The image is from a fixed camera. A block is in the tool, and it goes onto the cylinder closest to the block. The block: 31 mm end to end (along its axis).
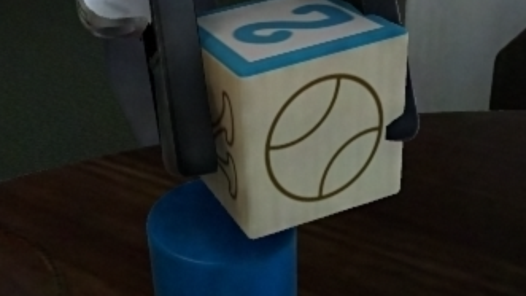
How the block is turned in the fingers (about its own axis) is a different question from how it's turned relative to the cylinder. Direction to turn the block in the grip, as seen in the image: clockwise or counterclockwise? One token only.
clockwise
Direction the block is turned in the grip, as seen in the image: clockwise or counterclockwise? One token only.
counterclockwise
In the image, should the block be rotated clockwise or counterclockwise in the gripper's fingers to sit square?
clockwise
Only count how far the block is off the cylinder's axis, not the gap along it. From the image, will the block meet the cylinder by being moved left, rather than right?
Yes
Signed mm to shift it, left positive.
12.9 mm
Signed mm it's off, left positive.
-12.9 mm
